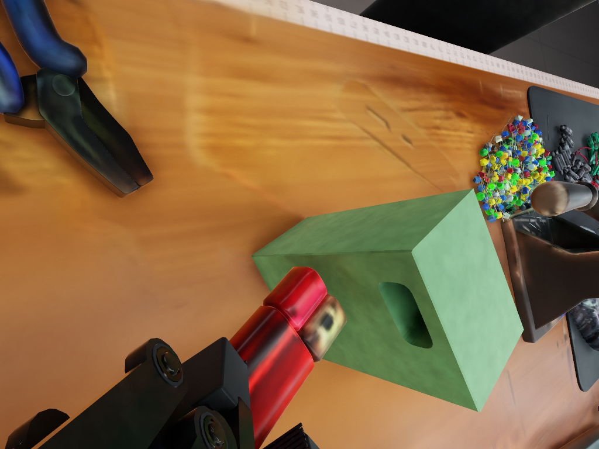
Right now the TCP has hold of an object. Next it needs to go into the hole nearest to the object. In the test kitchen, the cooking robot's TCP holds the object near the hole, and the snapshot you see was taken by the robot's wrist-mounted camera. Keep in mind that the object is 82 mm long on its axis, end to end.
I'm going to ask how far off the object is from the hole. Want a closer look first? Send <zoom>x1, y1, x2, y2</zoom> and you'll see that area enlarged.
<zoom>140, 109, 480, 449</zoom>
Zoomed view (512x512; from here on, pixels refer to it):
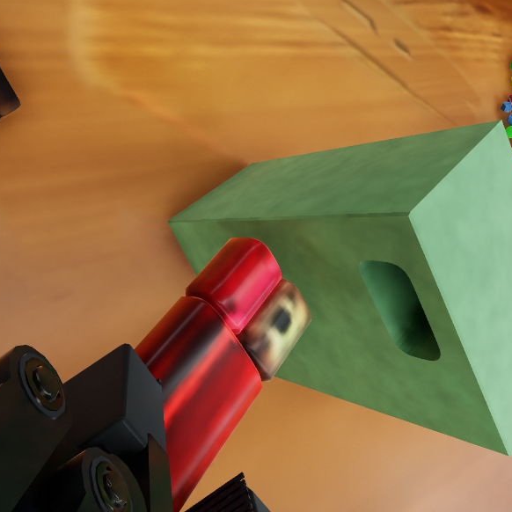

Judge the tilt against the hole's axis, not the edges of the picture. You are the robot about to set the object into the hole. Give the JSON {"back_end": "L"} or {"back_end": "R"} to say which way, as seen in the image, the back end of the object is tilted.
{"back_end": "R"}

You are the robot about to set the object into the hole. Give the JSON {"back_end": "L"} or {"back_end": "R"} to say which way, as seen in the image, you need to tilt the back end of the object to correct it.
{"back_end": "L"}

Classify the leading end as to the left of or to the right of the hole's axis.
Left

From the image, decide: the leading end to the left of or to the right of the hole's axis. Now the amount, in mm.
20.3 mm left
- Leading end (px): (275,275)
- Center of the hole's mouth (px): (399,310)
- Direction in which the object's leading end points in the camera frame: [0.57, -0.57, 0.59]
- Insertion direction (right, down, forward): [0.69, -0.47, 0.55]
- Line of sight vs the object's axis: 59.4°
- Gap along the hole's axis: 11.6 mm
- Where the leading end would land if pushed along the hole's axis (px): (312,241)
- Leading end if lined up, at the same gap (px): (364,352)
